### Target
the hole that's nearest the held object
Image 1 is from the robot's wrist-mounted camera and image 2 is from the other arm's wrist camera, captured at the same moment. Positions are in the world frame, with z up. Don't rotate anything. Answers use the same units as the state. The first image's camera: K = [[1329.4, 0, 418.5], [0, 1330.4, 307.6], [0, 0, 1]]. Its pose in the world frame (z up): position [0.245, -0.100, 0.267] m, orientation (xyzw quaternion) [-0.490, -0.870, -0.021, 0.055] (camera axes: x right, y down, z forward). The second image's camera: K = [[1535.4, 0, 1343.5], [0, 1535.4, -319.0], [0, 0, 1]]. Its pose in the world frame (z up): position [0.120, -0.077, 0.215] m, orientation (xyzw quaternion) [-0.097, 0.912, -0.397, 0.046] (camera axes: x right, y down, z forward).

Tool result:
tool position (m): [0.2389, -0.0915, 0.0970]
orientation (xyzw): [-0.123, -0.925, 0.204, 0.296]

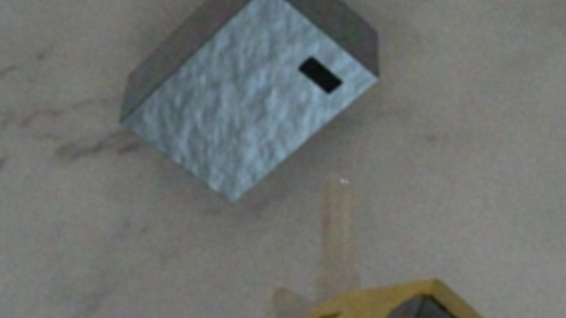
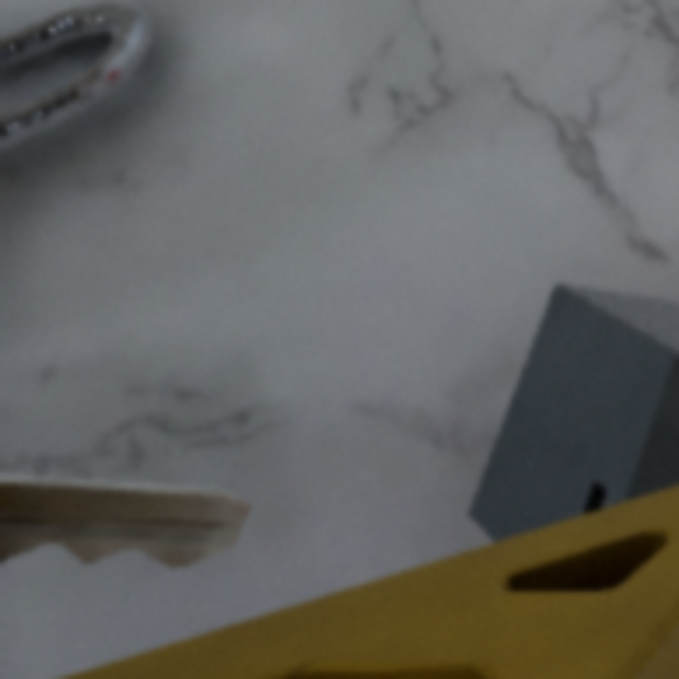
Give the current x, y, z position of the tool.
[0.2389, -0.0915, 0.0970]
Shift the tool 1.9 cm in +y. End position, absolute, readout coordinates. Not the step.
[0.2389, -0.0725, 0.0970]
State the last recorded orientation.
[-0.123, -0.925, 0.204, 0.296]
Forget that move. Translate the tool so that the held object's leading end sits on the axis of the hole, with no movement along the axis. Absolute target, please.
[0.2419, -0.0930, 0.0951]
